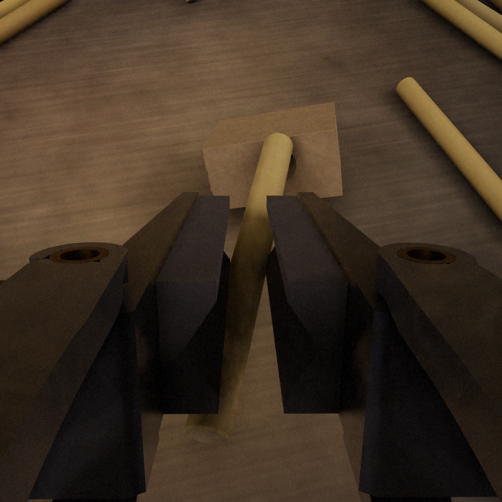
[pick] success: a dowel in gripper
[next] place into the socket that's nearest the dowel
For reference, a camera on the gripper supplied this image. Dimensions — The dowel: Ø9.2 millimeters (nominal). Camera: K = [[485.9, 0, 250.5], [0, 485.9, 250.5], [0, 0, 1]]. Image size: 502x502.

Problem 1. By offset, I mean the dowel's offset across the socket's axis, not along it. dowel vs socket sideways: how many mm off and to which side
2 mm, left
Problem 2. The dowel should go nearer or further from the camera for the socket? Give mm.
Further, 8 mm.
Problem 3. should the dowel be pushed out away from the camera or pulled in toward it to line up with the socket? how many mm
pushed out away from the camera, 8 mm
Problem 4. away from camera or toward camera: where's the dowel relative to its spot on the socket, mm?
toward camera, 8 mm
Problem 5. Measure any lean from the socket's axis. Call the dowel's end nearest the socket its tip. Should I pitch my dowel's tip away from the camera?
Yes.
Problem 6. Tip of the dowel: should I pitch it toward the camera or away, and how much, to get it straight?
Away, 19°
